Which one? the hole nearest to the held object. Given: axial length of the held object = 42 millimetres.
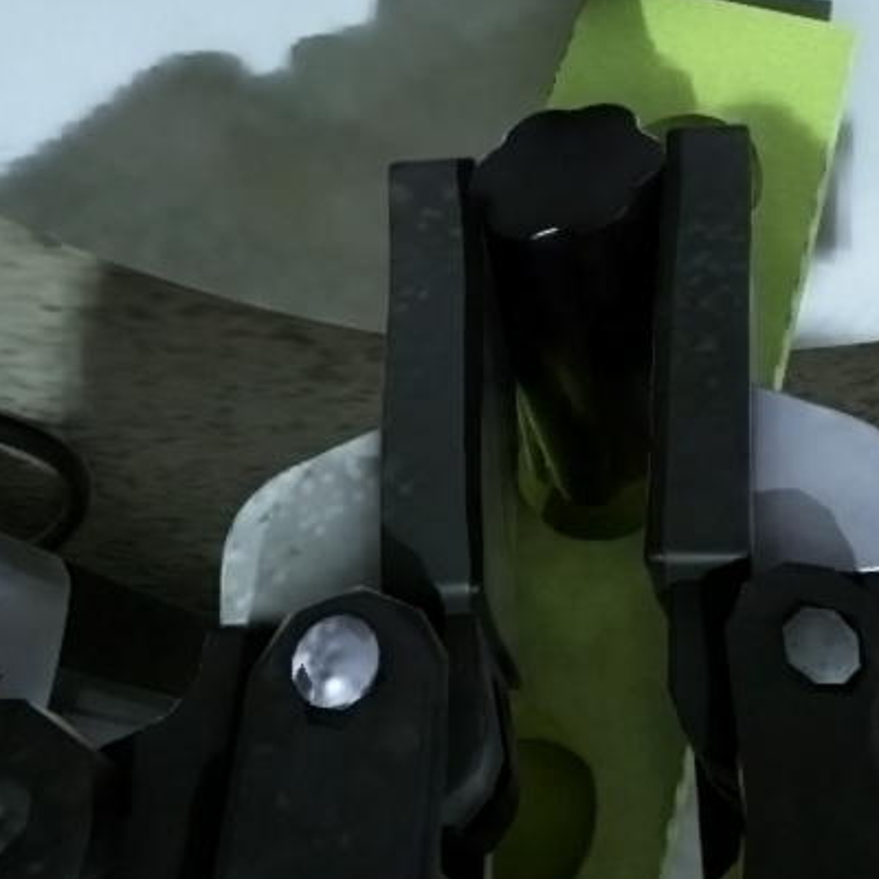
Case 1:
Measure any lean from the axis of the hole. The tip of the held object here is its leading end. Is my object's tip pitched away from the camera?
No.
